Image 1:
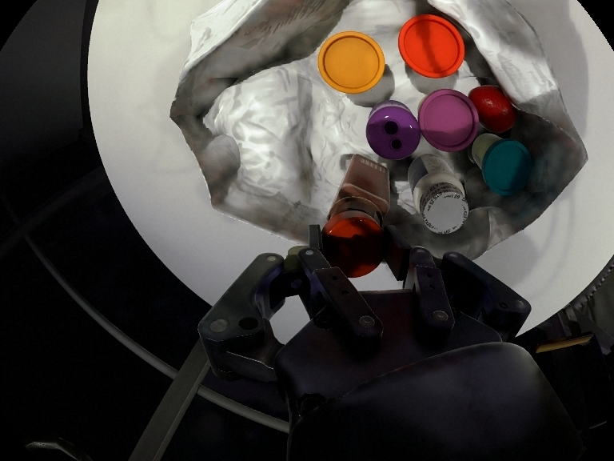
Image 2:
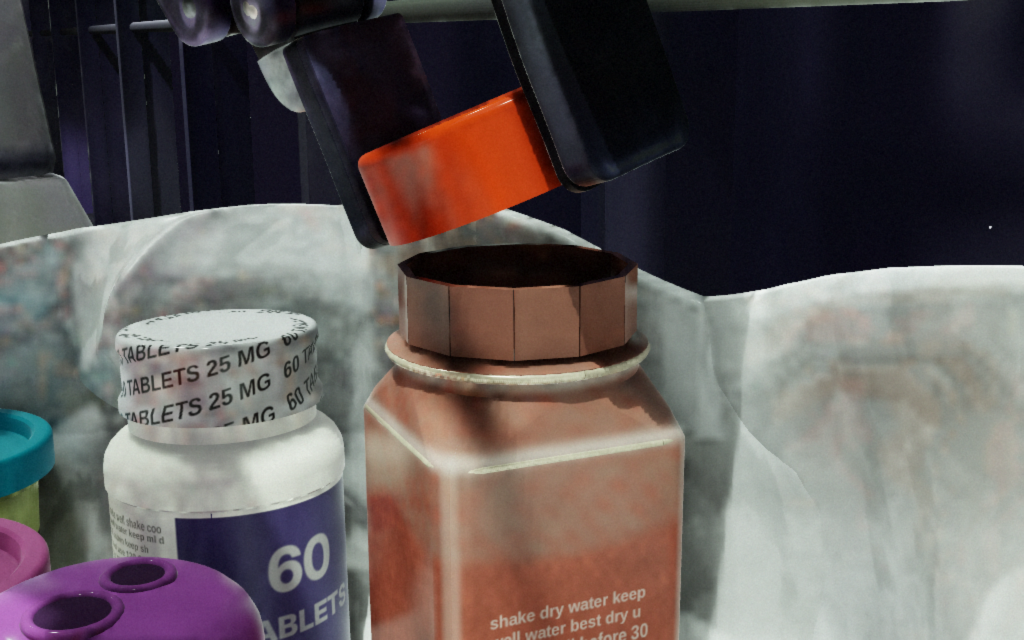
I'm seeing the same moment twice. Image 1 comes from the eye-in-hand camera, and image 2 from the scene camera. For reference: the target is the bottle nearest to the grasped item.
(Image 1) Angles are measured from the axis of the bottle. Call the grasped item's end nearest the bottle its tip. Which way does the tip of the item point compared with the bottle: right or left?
Left
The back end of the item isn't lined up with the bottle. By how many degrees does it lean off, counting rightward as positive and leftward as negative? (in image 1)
+14.5°
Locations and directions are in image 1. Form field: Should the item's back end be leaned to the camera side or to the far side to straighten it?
The back end should be leaned 17.3° to the far side.
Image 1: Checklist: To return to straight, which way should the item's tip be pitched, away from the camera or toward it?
The tip should be pitched 17.3° toward the camera.
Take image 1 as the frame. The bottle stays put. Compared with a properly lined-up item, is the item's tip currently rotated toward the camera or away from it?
The tip is rotated 17.3° away from the camera.
